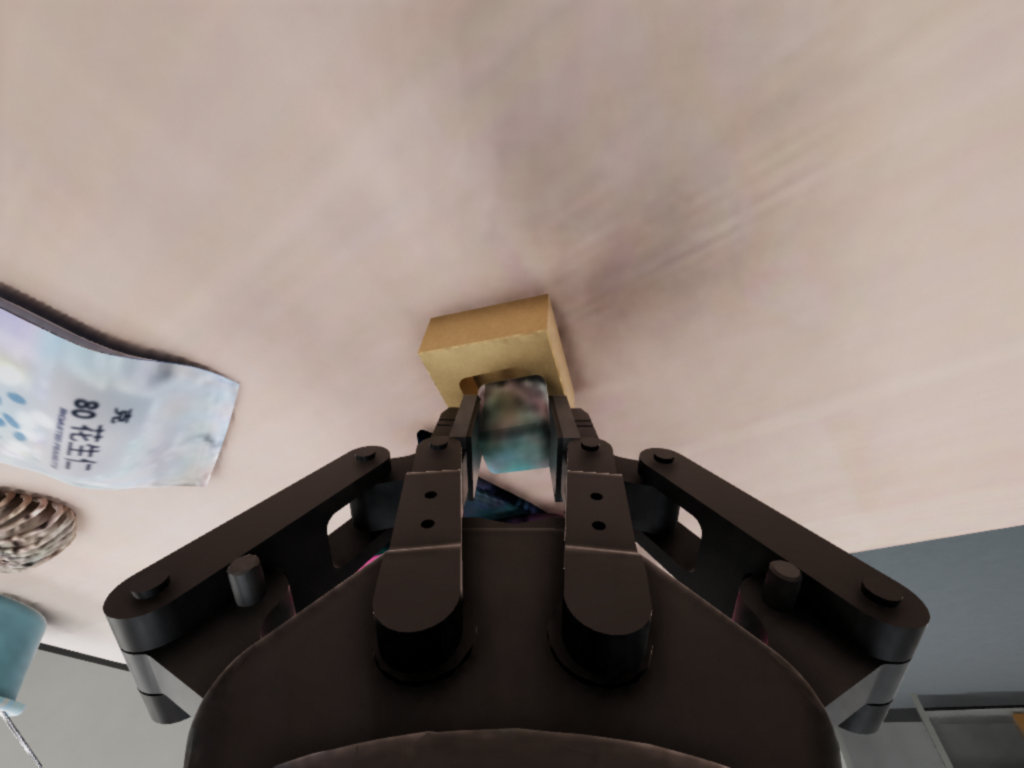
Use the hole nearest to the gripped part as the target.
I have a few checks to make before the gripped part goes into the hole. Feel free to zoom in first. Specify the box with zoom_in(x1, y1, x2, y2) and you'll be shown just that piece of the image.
zoom_in(400, 320, 610, 530)
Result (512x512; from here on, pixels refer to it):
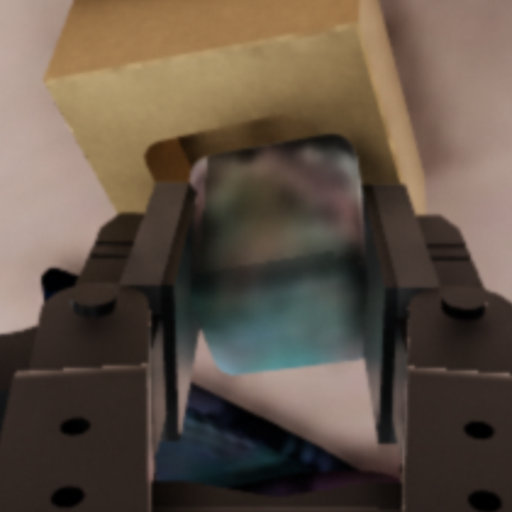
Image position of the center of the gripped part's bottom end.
(283, 193)
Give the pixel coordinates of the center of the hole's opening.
(246, 192)
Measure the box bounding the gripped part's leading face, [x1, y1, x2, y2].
[188, 124, 369, 253]
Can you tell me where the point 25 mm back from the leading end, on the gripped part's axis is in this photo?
(281, 322)
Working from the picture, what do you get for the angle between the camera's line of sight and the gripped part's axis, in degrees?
47 degrees
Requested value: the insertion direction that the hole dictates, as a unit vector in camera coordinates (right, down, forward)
[0.08, -0.69, 0.72]
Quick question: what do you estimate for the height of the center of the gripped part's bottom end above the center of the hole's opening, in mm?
1.2 mm
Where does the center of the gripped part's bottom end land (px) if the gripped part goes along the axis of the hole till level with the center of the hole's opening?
(283, 187)
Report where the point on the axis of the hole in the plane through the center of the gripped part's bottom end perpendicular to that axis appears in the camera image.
(245, 197)
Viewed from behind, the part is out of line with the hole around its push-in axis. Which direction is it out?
Clockwise
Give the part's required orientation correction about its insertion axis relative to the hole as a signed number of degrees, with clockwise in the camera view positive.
-5°
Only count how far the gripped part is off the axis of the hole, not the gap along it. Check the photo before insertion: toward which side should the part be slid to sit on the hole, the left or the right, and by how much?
The left, 5.9 mm
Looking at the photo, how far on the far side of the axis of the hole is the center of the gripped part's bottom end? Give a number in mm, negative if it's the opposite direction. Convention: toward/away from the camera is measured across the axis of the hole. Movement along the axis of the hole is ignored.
-2.1
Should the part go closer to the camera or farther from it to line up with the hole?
Farther
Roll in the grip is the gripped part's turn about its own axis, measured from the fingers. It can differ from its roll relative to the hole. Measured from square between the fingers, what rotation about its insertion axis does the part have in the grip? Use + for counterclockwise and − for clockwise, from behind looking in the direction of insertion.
11°
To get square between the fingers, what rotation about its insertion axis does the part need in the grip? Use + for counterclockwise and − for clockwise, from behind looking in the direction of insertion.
-11°
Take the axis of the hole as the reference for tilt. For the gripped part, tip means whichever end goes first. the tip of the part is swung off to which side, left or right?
left
